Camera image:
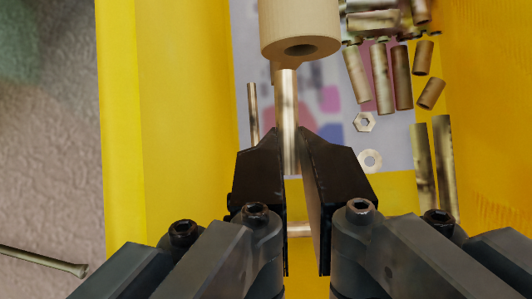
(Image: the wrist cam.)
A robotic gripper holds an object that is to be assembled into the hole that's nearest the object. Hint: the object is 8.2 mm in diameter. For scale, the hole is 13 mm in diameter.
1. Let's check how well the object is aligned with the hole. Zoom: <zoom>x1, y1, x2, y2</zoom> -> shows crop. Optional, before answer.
<zoom>200, 10, 360, 170</zoom>
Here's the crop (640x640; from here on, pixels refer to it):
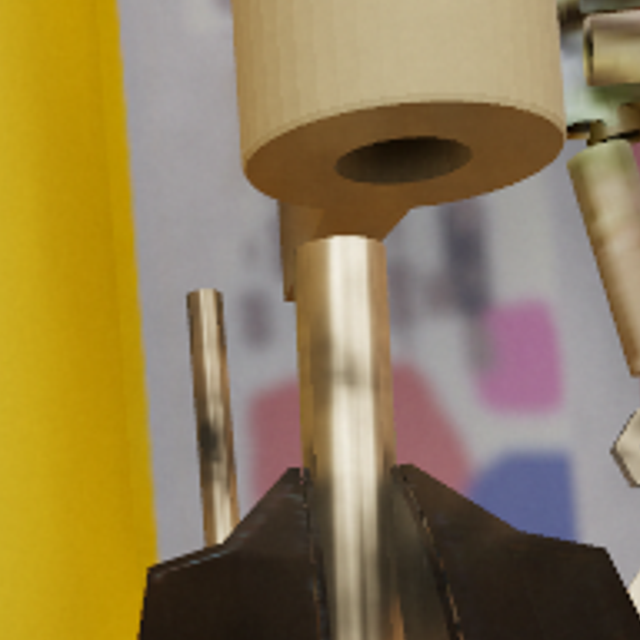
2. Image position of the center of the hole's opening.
[403, 161]
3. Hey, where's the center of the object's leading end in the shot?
[339, 250]
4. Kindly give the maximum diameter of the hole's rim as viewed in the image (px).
140
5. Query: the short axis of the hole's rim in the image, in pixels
46
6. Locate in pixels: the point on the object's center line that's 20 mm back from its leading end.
[349, 469]
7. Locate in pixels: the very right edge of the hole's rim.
[473, 155]
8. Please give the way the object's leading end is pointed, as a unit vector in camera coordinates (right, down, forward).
[-0.04, -1.00, 0.08]
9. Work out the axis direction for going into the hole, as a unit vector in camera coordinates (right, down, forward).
[-0.06, -1.00, 0.07]
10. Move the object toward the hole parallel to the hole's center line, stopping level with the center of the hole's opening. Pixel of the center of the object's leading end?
[331, 141]
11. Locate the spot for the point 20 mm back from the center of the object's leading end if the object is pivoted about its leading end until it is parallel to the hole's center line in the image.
[354, 469]
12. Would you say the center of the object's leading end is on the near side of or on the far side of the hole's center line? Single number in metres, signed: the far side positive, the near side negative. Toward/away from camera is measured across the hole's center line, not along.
-0.0074
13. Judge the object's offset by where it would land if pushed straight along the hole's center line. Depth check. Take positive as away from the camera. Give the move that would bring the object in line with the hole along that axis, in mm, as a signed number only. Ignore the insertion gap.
+7.4
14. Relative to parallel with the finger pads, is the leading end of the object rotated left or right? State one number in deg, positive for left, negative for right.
0
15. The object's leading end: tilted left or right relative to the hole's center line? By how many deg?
1° right
